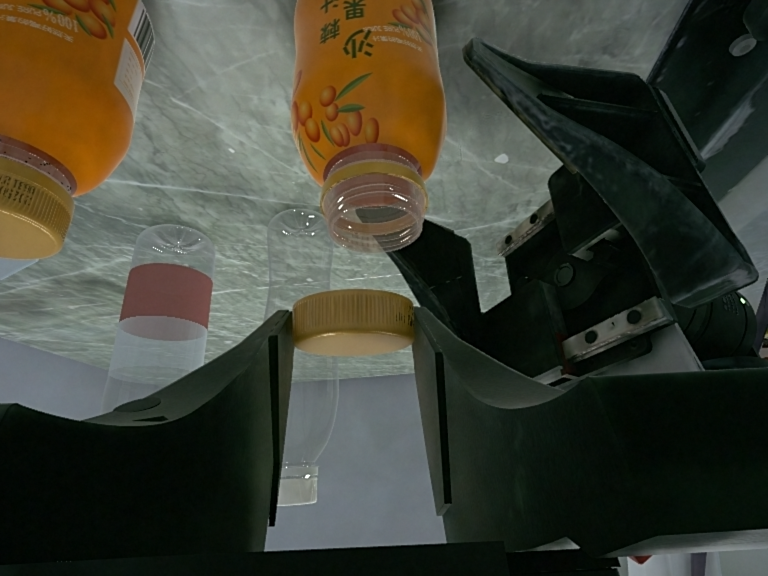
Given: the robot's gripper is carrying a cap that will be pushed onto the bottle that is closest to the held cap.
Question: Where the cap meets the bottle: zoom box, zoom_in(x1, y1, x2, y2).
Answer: zoom_in(240, 190, 490, 440)
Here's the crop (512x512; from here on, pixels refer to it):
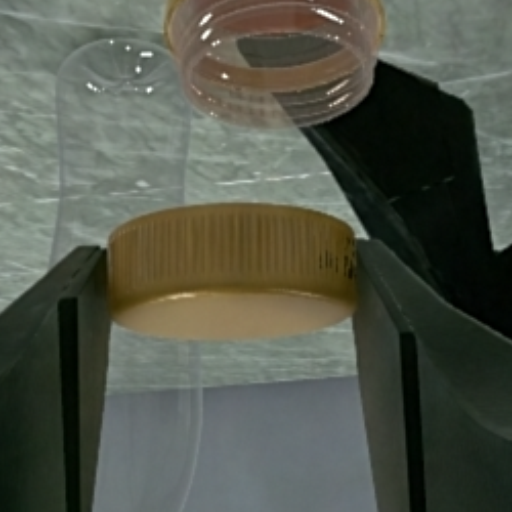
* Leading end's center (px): (232, 242)
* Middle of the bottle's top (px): (277, 84)
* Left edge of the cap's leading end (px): (109, 246)
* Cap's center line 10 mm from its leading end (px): (233, 301)
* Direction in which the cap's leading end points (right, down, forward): [-0.04, -0.94, 0.33]
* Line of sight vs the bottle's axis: 58.7°
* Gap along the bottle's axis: 30 mm
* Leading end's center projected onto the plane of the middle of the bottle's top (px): (228, 86)
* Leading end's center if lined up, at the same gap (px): (286, 239)

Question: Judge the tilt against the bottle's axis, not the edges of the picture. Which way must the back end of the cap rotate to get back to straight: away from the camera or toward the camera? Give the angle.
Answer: Toward the camera, 4.6°

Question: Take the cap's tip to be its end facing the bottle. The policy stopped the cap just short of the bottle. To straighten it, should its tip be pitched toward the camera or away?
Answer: Its tip should be pitched away from the camera.

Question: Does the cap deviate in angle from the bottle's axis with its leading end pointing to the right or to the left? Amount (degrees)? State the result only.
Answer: Right, 0.6°
